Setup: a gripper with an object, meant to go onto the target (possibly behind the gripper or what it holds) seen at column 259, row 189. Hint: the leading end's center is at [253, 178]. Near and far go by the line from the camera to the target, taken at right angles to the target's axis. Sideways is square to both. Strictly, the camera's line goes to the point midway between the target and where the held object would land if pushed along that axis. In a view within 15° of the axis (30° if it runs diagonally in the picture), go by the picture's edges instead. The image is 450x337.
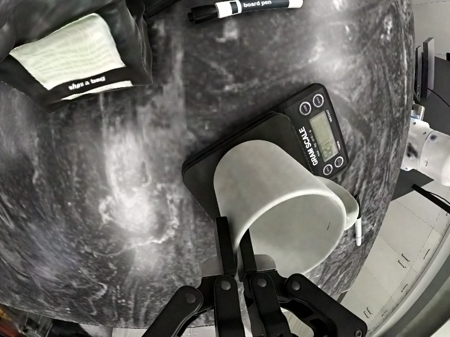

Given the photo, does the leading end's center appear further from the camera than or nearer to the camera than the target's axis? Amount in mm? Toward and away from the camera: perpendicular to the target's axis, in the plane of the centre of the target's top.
Nearer, 23.9 mm

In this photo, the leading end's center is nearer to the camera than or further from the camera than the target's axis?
Nearer

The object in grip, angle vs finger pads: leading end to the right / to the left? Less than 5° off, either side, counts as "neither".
neither

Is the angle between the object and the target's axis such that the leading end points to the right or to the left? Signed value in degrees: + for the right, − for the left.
+1

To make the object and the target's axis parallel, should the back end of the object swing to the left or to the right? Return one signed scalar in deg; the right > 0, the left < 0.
+1
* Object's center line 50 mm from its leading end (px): [270, 206]
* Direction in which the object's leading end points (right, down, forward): [-0.17, -0.41, 0.90]
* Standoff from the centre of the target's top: 13.4 mm
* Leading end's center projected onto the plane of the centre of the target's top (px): [249, 172]
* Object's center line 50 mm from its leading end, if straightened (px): [271, 204]
